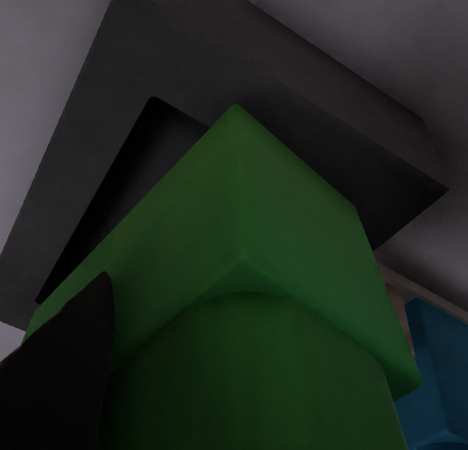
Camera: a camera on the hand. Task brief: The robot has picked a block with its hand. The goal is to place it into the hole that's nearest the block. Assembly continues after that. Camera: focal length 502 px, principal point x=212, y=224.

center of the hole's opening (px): x=154, y=254
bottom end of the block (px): x=181, y=264
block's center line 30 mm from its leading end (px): x=168, y=399
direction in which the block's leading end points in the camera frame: [0.01, -0.58, 0.81]
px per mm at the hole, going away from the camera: 3.3
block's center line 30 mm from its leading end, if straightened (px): x=150, y=411
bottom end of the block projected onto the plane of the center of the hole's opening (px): x=186, y=241
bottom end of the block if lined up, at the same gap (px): x=148, y=277
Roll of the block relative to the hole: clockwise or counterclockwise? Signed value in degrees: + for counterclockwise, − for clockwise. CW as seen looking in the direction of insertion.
-10.5
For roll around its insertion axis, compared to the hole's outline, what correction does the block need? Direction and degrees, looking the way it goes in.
Counterclockwise 10.5°
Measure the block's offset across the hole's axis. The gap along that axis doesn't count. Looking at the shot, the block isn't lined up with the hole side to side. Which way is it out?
Right
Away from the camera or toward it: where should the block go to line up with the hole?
Away from it
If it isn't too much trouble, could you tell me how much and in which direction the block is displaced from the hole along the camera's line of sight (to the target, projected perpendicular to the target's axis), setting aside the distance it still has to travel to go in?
6 mm toward the camera
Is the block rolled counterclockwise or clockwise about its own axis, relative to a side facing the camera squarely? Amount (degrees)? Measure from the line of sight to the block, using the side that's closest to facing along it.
clockwise, 35.1°
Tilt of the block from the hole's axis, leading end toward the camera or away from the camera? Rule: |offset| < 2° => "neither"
away
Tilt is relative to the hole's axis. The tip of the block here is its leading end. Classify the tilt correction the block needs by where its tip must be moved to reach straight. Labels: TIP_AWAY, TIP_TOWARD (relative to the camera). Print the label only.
TIP_TOWARD
